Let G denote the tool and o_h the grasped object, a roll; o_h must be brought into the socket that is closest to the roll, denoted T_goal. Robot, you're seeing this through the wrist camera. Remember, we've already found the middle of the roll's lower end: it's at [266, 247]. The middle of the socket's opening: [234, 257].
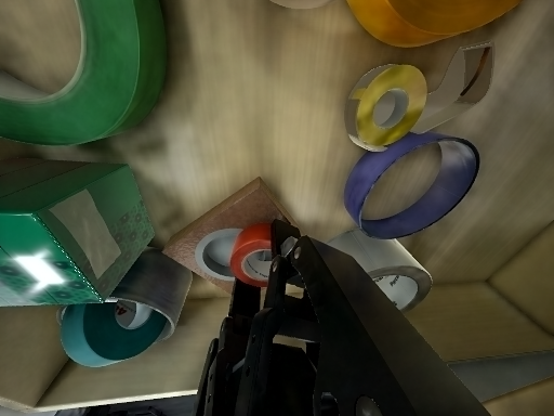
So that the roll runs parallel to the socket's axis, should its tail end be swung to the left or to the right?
right
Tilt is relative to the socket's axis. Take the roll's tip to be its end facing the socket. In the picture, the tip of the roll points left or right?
right
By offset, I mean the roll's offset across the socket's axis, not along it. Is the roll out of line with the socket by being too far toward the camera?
Yes
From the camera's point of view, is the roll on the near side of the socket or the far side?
The near side.
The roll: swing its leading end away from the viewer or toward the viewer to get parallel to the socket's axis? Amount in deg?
0°
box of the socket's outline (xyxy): [202, 234, 264, 277]
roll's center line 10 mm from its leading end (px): [266, 257]
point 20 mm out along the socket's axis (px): [232, 277]
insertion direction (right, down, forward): [-0.11, -0.53, 0.84]
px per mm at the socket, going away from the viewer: 0.8
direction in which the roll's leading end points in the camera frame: [-0.03, -0.53, 0.85]
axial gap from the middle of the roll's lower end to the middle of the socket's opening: 4.8 mm
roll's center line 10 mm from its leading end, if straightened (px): [266, 257]
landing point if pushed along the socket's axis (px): [265, 243]
